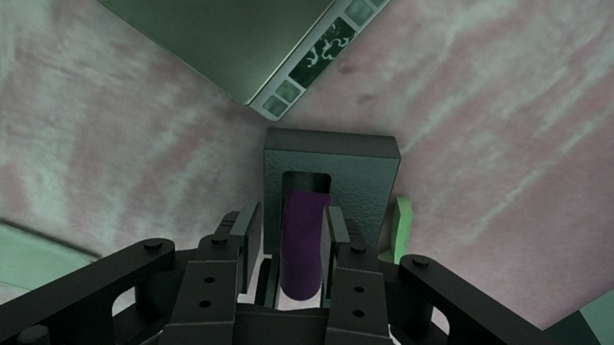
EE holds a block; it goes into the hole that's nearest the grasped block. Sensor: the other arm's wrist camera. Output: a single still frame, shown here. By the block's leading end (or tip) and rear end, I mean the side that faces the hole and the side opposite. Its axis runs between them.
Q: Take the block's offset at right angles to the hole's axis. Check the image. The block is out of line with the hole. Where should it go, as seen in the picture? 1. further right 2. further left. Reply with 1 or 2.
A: 2
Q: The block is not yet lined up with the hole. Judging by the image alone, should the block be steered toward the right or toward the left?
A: Toward the left
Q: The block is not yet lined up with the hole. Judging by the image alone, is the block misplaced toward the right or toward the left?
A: Toward the right
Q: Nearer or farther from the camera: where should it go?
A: nearer
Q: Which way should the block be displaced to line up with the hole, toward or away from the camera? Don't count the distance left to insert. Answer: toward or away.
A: toward
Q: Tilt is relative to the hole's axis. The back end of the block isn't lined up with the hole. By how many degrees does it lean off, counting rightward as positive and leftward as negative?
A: -5°
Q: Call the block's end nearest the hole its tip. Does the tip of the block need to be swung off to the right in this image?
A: No.
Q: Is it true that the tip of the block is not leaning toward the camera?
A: No
